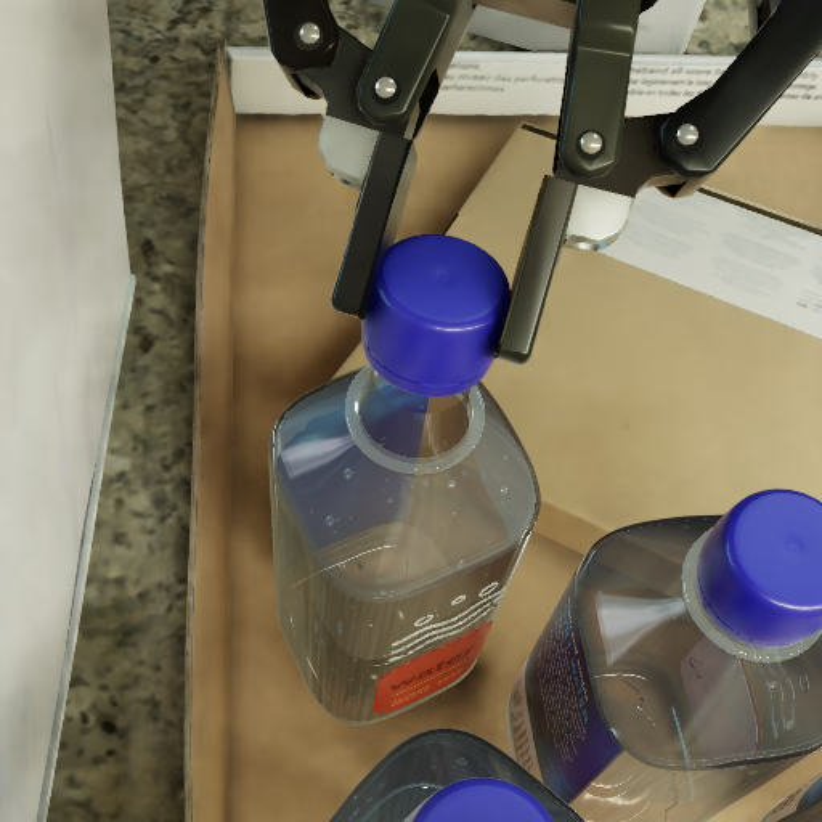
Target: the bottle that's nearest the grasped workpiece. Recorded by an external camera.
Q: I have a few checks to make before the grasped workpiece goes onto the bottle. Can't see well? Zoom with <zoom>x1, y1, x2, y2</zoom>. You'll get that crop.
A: <zoom>310, 210, 560, 460</zoom>
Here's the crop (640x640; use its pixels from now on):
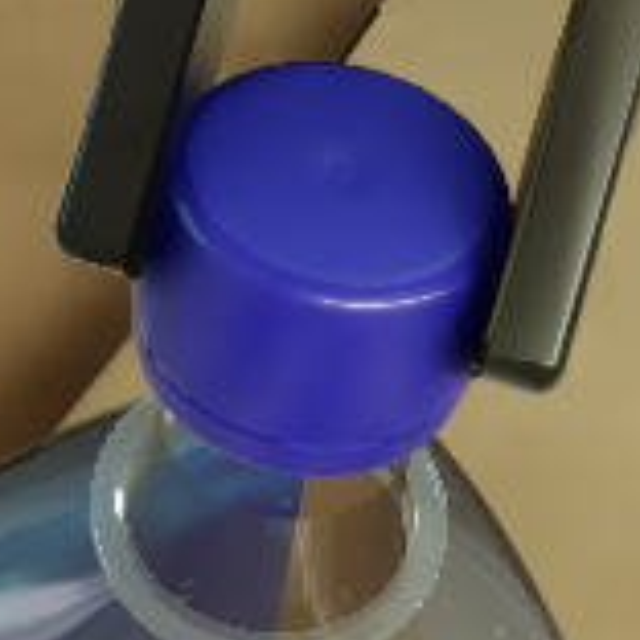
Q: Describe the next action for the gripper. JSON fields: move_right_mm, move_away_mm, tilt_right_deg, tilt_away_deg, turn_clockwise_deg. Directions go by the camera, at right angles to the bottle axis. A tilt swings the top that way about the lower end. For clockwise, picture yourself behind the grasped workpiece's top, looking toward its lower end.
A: {"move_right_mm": -0.1, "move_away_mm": -2.7, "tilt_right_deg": -2, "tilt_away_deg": -10, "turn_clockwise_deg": 0}
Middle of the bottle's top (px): (288, 405)
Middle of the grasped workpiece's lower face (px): (299, 351)
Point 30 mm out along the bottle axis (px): (324, 204)
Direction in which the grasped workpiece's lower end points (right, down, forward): [-0.15, 0.62, 0.77]
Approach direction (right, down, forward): [-0.08, 0.49, 0.86]
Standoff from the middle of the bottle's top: 4.5 mm
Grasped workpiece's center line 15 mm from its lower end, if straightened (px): (317, 252)
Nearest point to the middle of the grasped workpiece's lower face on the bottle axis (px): (293, 377)
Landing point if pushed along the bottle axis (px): (294, 379)
